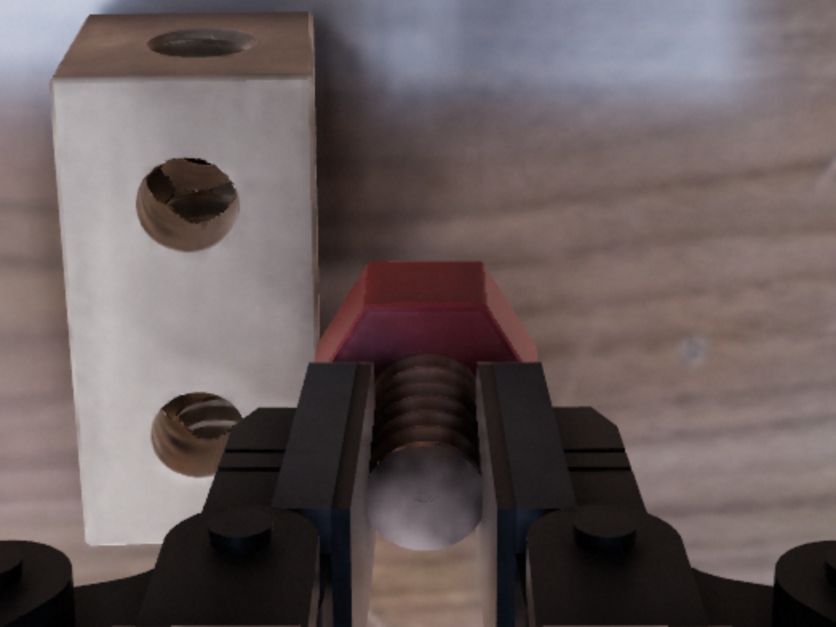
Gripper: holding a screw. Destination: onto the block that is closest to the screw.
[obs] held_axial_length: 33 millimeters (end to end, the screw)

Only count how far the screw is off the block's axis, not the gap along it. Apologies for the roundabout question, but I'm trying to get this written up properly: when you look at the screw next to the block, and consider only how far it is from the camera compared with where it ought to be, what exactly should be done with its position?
Move it closer to the camera
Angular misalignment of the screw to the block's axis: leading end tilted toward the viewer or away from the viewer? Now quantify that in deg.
Toward, 2°
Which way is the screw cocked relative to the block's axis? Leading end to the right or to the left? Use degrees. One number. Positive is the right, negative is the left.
+4
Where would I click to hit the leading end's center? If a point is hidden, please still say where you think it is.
[425, 345]
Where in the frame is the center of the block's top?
[193, 323]
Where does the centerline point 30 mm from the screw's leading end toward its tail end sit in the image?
[424, 489]
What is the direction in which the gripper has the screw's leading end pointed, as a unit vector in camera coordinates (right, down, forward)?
[0.00, -0.35, 0.94]
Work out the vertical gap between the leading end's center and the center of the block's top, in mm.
2.2 mm
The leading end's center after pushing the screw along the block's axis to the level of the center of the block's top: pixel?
[424, 336]
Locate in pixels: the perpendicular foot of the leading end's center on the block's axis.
[192, 331]
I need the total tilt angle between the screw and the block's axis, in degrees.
5°
